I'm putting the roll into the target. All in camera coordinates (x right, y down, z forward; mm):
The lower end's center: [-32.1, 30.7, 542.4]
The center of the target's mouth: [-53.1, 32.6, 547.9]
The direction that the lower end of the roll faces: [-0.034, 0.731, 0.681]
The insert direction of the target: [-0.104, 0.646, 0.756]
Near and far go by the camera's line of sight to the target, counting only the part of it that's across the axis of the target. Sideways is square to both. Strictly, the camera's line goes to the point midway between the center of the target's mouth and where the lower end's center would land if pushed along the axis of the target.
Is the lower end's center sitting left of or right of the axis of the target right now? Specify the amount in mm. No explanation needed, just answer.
20 mm right
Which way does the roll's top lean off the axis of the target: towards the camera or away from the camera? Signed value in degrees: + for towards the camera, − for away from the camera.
-6.5
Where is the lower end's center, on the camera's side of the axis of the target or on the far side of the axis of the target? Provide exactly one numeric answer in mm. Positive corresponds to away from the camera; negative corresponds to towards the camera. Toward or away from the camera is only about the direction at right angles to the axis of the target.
-2
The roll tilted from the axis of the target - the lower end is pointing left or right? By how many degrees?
4.0° right
